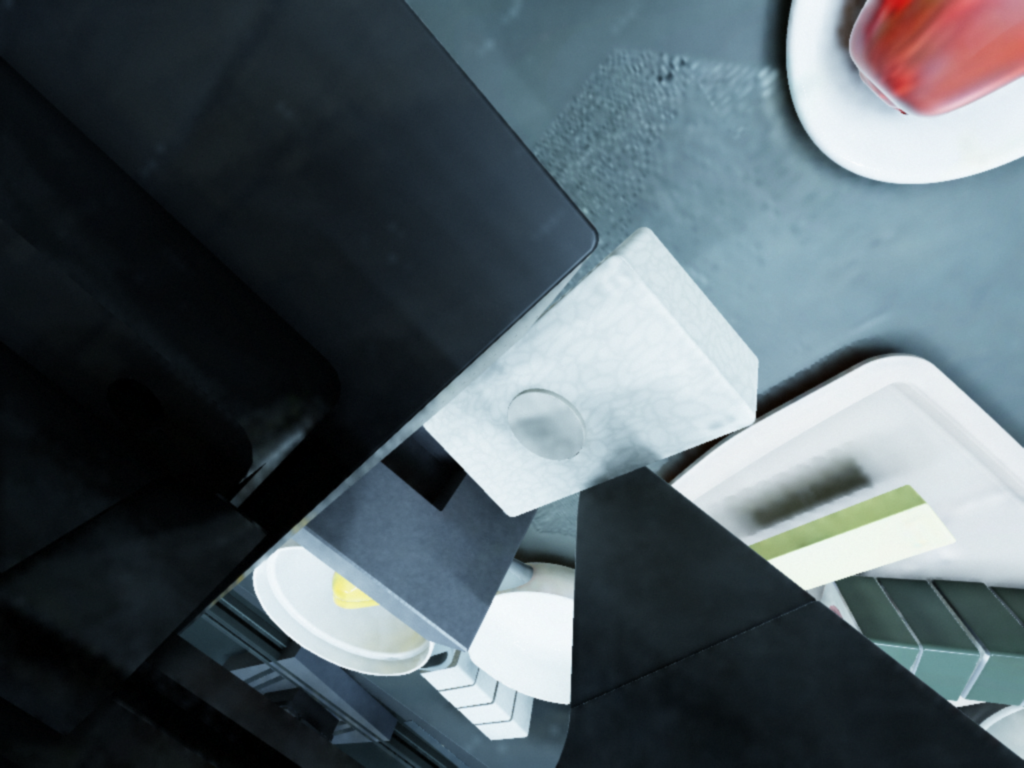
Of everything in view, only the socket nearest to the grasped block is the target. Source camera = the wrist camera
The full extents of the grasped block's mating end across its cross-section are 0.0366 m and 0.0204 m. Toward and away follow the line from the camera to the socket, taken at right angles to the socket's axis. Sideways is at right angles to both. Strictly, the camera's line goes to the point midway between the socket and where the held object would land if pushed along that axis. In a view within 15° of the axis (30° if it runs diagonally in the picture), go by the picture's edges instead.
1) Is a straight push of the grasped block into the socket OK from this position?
Not yet. Tilt the grasped block's back end 3° toward the bottom of the picture and 6° toward the viewer, pivoting on its leading end. Twist it 7° anticlockwise, as seen from its back end. Move the grasped block 9 mm toward the top of the picture and 3 mm toward the viewer. Then push it straight in.
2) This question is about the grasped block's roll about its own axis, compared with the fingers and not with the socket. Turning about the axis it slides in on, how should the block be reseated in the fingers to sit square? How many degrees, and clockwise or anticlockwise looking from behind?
5 degrees anticlockwise
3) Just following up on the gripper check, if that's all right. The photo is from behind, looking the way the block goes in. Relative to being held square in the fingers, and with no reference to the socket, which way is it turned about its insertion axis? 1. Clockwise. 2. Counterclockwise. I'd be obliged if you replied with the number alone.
1
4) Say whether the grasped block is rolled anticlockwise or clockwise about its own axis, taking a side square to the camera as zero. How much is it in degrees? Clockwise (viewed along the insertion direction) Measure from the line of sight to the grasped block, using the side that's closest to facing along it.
15° anticlockwise
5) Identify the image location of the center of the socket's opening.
(418, 453)
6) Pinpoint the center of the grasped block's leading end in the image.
(484, 449)
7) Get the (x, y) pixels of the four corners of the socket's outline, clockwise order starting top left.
(397, 398), (472, 464), (441, 512), (356, 441)
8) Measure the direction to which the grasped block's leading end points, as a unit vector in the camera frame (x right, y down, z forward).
[-0.58, 0.45, 0.68]
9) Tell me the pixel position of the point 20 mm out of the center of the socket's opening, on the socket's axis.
(441, 439)
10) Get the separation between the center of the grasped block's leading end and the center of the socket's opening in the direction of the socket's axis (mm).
33
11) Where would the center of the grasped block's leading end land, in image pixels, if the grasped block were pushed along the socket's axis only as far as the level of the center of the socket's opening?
(438, 471)
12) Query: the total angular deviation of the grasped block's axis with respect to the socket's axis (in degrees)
7
